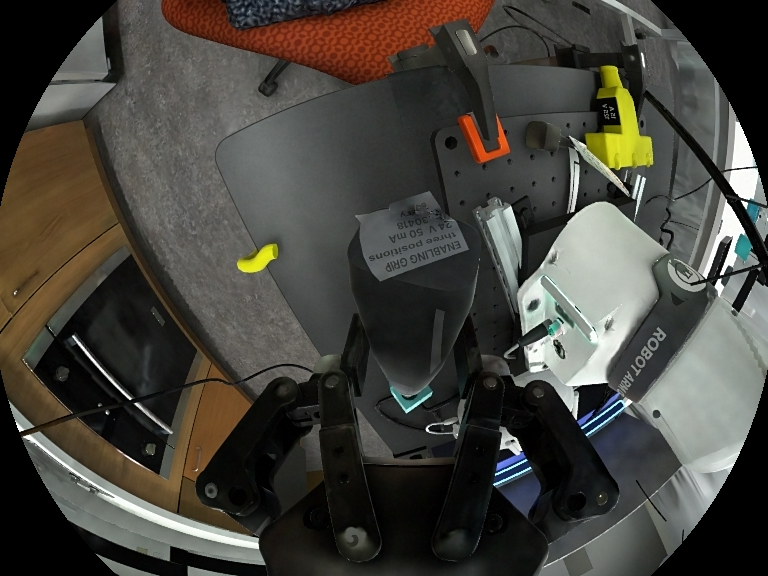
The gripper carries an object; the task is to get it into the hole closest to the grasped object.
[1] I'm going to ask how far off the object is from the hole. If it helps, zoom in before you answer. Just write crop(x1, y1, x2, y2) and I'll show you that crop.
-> crop(350, 330, 450, 430)
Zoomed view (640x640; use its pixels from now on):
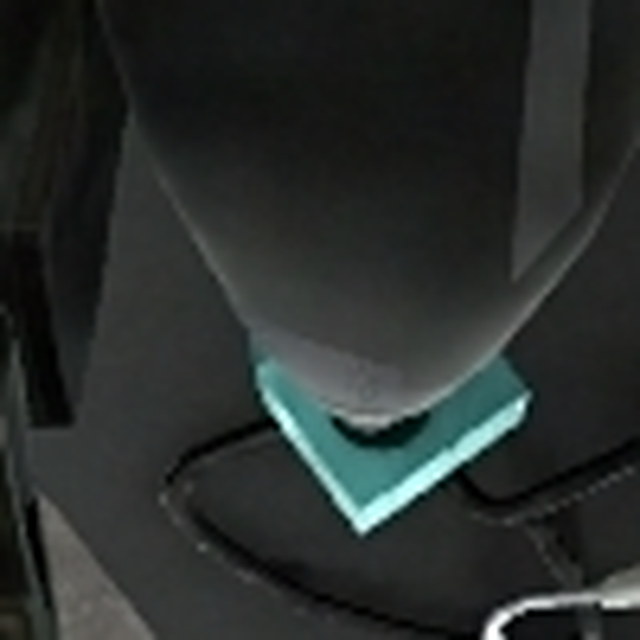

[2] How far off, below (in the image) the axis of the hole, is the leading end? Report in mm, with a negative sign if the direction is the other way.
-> +2.3

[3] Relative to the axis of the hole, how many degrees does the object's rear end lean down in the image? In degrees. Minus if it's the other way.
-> -1

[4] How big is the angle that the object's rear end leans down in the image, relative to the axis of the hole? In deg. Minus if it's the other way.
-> -1
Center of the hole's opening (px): (379, 398)
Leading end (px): (368, 401)
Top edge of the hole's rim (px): (377, 346)
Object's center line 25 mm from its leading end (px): (371, 364)
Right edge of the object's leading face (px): (401, 400)
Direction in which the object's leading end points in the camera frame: [0.06, 0.57, 0.82]

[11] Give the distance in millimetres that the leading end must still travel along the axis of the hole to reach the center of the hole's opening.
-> Can't tell exactly when looking along the axis: roughly 0 to 20 mm. A side view would settle it.
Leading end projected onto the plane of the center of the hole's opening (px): (368, 412)
